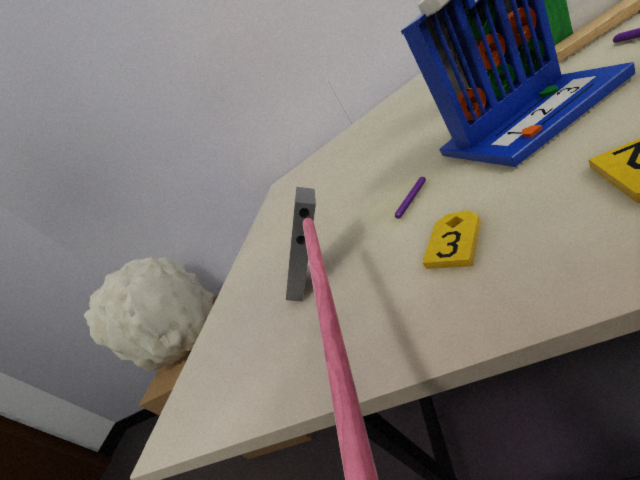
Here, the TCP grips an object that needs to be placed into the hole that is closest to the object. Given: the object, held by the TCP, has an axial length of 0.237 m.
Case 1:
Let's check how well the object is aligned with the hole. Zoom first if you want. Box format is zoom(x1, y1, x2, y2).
zoom(260, 180, 360, 280)
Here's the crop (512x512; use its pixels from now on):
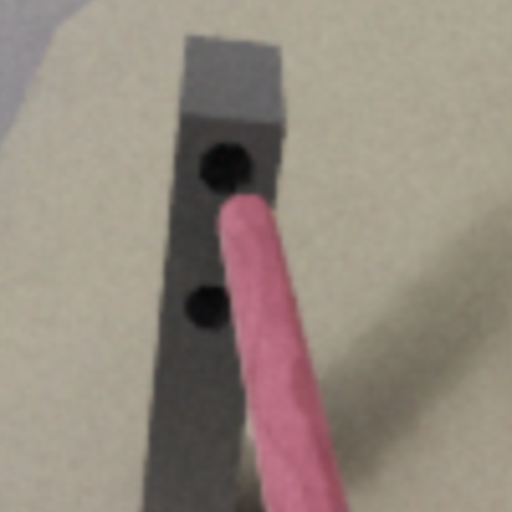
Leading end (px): (242, 202)
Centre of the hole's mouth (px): (227, 168)
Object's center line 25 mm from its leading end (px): (256, 269)
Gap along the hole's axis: 14.3 mm
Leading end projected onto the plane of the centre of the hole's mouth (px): (242, 168)

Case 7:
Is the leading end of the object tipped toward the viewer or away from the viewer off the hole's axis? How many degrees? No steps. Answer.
1 degree away

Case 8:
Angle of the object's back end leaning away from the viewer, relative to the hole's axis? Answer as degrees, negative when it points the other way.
-1

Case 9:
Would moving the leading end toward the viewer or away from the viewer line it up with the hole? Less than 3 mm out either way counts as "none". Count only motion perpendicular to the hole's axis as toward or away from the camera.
none

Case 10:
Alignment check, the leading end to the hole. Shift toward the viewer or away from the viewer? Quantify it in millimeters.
0.2 mm away
